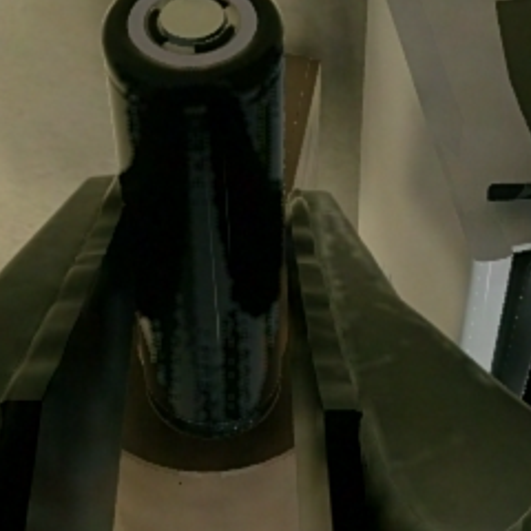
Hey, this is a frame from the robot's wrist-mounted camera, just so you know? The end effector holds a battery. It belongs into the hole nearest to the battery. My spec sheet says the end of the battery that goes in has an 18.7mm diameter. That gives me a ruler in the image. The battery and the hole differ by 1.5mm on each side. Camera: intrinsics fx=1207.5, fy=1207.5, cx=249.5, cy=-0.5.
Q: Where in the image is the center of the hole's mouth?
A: (211, 331)

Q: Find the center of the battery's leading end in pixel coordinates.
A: (213, 380)

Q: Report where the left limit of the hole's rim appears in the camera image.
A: (135, 338)

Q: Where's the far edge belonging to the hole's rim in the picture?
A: (206, 267)

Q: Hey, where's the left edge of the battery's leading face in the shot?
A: (145, 386)

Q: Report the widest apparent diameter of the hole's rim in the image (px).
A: 151 px

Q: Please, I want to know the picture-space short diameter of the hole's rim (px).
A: 133 px

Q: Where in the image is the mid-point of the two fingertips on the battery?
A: (204, 176)

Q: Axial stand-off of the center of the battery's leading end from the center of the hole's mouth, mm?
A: 2.1 mm

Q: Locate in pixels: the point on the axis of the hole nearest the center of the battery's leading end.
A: (210, 322)

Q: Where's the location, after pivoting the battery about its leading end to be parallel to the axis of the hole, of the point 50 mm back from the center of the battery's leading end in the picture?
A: (193, 134)

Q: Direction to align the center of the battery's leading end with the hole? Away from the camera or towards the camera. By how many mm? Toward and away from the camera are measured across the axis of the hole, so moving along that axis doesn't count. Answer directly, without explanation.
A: Away, 9.0 mm

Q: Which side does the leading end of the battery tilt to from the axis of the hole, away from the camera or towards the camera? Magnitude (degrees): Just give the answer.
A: Towards, 1 degree

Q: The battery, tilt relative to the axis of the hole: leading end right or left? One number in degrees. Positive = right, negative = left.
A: -1

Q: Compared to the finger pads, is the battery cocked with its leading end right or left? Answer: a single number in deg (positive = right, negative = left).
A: 0

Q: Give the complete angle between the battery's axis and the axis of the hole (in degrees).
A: 2 degrees
